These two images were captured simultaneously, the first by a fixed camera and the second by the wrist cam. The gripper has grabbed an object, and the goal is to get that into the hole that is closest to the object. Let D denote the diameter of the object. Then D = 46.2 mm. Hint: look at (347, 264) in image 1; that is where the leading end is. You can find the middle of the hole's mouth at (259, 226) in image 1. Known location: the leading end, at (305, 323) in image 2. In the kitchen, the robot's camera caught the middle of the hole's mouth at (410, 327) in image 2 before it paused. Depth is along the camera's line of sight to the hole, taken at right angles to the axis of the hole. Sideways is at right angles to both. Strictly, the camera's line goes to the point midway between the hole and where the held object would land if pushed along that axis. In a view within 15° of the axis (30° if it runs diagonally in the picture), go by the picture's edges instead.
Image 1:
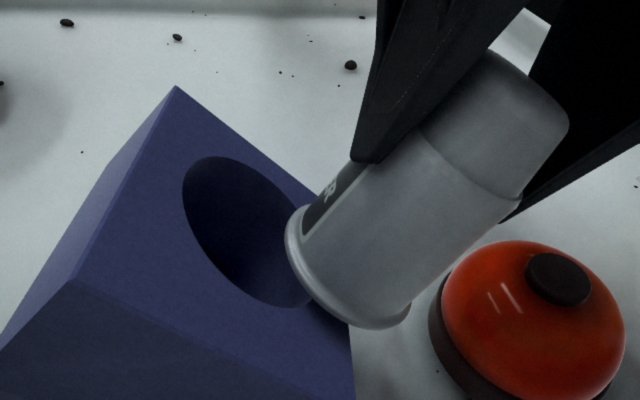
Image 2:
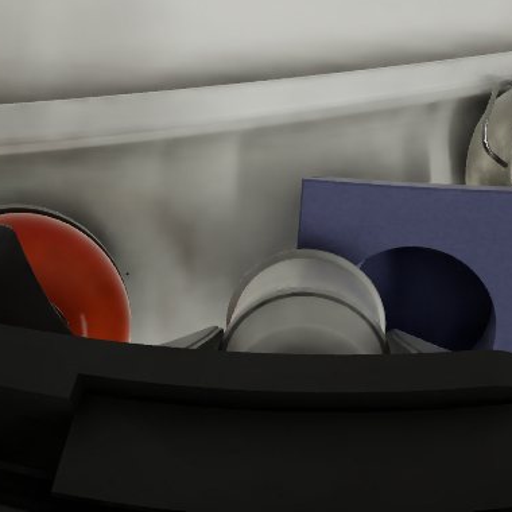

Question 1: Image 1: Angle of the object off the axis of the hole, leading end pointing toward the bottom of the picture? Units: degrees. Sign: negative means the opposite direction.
10
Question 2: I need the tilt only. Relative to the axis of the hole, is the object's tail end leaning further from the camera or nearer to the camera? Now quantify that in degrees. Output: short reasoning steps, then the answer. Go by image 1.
If it were straight, the object would be seen about 64° from end-on
It's seen about 54° from end-on
Its tail end leans 64 - 54 = 10° nearer to the camera, so its leading end points further from the camera
Final answer: nearer, 10°
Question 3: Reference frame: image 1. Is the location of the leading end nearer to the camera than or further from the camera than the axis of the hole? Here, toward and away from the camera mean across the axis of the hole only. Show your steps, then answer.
Image 1: leading end at (347, 264), hole at (259, 226)
Image 2: leading end at (305, 323), hole at (410, 327)
Let g be the gap along the axis, d the offset away from image 1's camera, and s the offset downward in image 1
s ≈ 24.6 mm
In image 1 it looks 13.4 mm out along the axis: 0.84 g + 0.53 d - 0.06 s = 13.4
In image 2 it looks 9.9 mm out along the axis: 0.25 g + 0.91 d - 0.31 s = 9.9
Solving: g = 6.7 mm, d = 17.4 mm
Final answer: further
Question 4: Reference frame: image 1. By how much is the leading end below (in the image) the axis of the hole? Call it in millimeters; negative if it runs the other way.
24.6
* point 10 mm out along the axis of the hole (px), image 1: (283, 207)
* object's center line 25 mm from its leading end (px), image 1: (398, 212)
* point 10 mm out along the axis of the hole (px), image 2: (407, 336)
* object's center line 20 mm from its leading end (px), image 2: (305, 339)
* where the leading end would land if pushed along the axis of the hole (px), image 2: (311, 319)
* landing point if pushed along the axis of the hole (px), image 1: (332, 275)
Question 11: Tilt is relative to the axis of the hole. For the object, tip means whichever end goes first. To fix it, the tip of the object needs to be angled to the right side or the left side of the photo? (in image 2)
It needs to be angled to the right side.
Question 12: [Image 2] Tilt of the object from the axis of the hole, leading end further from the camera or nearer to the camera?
further
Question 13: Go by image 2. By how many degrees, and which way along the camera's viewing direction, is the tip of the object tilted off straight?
8° away from the camera
